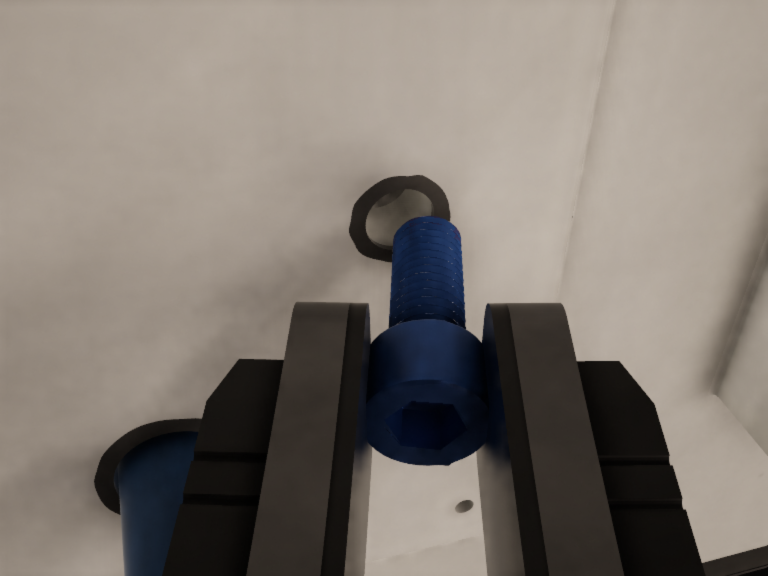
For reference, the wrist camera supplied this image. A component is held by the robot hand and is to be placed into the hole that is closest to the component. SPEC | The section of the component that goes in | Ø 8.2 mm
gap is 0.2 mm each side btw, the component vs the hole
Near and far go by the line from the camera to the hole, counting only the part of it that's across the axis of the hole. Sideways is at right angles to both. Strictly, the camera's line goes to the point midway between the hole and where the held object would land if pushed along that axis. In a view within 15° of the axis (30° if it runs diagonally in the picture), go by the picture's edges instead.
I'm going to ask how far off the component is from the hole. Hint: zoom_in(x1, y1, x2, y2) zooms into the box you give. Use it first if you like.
zoom_in(270, 110, 600, 440)
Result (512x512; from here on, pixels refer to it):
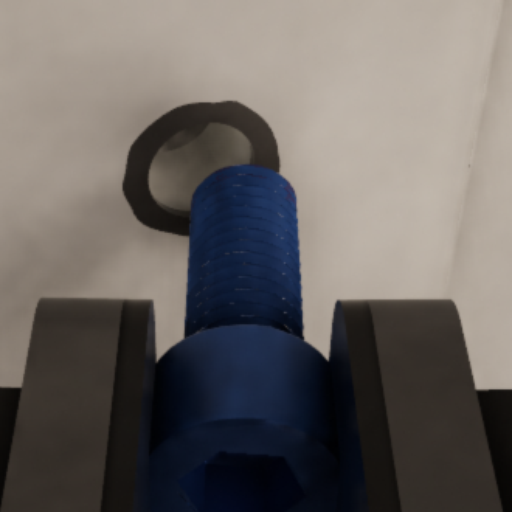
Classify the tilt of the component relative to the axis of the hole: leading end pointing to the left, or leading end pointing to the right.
Right
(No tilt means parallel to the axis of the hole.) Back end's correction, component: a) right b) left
a
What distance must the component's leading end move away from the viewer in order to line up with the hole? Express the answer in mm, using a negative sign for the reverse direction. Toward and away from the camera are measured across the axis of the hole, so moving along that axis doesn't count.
-1.3
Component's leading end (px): (243, 202)
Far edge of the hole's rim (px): (223, 208)
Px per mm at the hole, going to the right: 12.7
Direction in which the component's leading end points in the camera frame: [0.04, -0.65, 0.76]
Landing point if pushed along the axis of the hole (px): (226, 172)
